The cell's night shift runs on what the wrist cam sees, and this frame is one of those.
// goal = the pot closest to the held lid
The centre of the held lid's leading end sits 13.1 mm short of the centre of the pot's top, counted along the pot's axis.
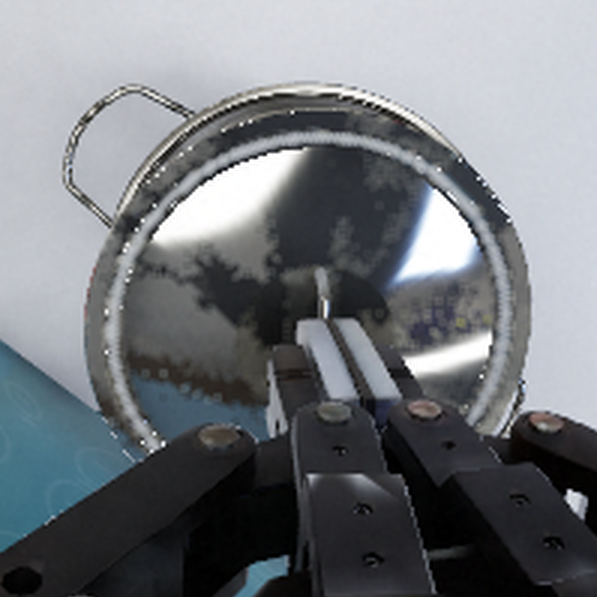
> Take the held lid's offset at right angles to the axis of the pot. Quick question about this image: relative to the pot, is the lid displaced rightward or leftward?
It's displaced rightward.

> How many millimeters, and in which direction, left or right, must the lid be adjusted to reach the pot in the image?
2 mm, left

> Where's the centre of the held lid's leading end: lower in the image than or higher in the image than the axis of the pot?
Lower

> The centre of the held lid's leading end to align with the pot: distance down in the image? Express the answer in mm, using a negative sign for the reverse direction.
-7

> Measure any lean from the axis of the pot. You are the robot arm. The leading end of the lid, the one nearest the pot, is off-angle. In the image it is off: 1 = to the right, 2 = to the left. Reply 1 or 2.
2

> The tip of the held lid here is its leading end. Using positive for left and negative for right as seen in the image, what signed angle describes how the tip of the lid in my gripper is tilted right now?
6°

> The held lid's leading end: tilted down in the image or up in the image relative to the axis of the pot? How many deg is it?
5° up

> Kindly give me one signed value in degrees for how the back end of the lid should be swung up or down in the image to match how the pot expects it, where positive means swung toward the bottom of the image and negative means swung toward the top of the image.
-5°
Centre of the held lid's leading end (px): [313, 335]
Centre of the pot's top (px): [306, 292]
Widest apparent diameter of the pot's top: 407 px
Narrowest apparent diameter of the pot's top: 396 px
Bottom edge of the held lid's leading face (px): [298, 504]
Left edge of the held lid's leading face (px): [114, 334]
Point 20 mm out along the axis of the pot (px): [307, 314]
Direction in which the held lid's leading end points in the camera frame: [0.06, -0.33, 0.94]
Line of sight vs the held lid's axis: 23°
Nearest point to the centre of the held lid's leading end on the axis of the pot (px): [307, 306]
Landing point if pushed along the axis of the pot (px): [312, 320]
